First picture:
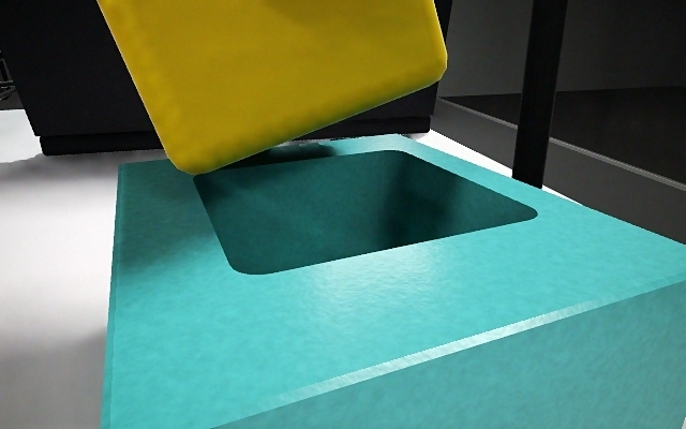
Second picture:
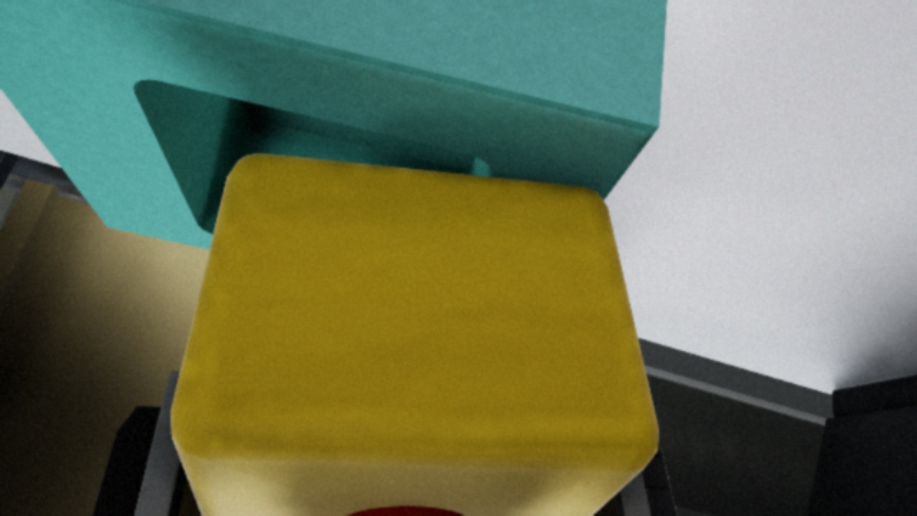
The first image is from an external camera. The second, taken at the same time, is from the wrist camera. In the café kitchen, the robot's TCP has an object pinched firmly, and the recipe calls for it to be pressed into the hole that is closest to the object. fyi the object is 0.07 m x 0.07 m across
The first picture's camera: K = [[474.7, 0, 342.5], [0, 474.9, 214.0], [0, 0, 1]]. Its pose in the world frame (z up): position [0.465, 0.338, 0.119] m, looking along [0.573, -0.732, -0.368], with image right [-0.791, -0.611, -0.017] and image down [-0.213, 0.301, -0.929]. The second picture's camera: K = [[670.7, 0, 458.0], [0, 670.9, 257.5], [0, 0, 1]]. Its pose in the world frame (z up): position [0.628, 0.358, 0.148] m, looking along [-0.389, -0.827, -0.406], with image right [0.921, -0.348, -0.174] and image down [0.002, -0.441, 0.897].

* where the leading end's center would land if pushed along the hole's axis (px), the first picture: [296, 172]
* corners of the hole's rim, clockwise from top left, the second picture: [124, 72], [497, 160], [447, 287], [201, 233]
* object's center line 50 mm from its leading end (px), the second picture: [404, 498]
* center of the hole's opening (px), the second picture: [321, 203]
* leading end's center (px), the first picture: [294, 125]
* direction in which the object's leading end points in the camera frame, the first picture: [0.32, 0.90, 0.30]
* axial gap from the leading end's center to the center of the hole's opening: 14 mm
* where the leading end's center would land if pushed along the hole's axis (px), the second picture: [419, 214]
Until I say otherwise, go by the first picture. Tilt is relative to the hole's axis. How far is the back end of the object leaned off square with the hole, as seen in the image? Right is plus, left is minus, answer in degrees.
-17.3°
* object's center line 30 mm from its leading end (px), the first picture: [255, 19]
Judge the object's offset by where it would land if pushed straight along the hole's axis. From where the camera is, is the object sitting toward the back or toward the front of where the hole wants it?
back
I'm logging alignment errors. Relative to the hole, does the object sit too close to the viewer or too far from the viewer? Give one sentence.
It sits too far from the viewer.
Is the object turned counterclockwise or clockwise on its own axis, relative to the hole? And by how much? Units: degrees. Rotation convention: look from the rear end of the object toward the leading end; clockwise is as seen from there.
clockwise, 0.8 deg
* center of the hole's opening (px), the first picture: [344, 191]
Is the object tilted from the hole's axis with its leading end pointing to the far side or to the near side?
near side
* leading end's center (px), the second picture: [406, 269]
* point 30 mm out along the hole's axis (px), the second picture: [286, 323]
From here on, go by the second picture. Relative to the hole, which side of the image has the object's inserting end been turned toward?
Left
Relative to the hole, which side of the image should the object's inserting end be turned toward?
Right
